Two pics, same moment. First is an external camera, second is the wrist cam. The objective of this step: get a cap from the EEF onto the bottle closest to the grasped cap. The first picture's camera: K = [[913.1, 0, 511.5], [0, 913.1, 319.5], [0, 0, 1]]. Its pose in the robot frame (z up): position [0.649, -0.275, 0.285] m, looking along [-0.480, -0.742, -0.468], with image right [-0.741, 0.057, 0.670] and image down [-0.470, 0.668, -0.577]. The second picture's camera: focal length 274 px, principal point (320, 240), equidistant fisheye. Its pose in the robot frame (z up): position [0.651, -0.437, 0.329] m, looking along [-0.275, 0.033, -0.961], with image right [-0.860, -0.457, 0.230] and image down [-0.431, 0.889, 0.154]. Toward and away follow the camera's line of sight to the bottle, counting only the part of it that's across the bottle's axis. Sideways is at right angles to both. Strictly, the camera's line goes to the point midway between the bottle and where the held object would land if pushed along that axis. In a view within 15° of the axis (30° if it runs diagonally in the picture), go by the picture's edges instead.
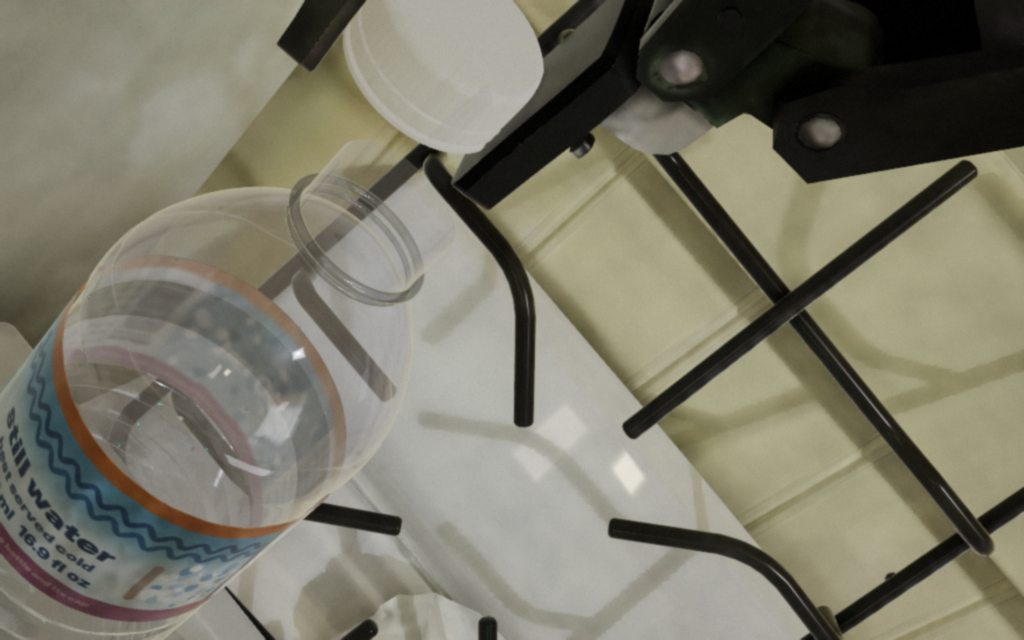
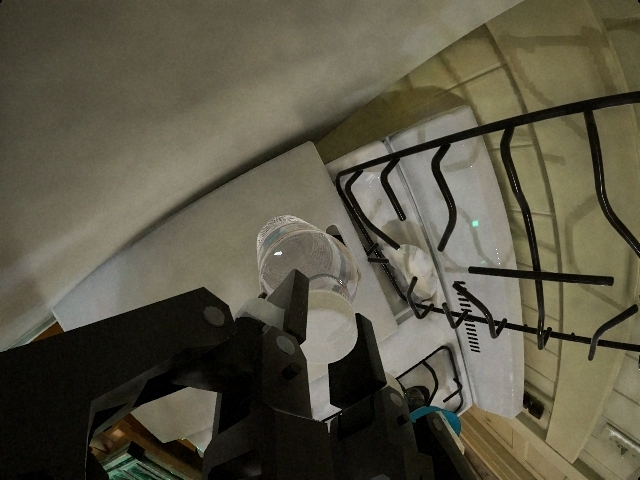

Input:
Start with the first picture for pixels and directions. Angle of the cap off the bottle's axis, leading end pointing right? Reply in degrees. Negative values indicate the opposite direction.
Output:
1
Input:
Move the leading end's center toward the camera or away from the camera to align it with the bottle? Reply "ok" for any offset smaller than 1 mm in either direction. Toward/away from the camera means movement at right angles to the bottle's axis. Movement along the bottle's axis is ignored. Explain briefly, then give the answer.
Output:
The first picture: leading end at (427, 76), bottle at (362, 233)
The second picture: leading end at (319, 319), bottle at (322, 300)
Let g be the gap along the axis, d the offset away from the first picture's camera, and s the offset to the right in the first picture
s ≈ -9.5 mm
In the first picture it looks 24.5 mm out along the axis: 0.86 g + 0.51 d + 0.02 s = 24.5
In the second picture it looks -5.3 mm across the axis (right is positive): 0.98 d + 0.21 s = -5.3
Solving: g = 30.7 mm, d = -3.4 mm
=> away
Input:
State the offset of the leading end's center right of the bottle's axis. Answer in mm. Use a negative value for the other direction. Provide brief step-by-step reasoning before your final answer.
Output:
Leading end at (427, 76), bottle at (362, 233)
Gap along the axis ≈ 30.8 mm
Pushed straight on, it lands at (313, 203)
Its miss has a component of 56.3 px left
Scale that way ≈ 5.92 px/mm
Offset = 56.3 / 5.92 = 9.5 mm
=> -9.5
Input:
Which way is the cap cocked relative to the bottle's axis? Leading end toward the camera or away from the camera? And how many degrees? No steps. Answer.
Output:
away, 15°
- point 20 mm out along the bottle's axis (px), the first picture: (434, 158)
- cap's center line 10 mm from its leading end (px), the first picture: (462, 33)
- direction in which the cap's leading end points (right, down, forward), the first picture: [-0.58, 0.45, 0.68]
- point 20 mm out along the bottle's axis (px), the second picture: (333, 316)
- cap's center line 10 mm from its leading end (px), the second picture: (319, 335)
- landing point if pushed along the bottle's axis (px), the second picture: (305, 293)
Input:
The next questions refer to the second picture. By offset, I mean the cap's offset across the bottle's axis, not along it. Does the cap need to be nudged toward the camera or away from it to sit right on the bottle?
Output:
Away from it
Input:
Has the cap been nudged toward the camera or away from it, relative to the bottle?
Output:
Toward it
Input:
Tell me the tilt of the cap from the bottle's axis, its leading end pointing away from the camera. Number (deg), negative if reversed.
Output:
-3
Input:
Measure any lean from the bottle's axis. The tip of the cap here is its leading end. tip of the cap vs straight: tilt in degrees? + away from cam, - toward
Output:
-3°
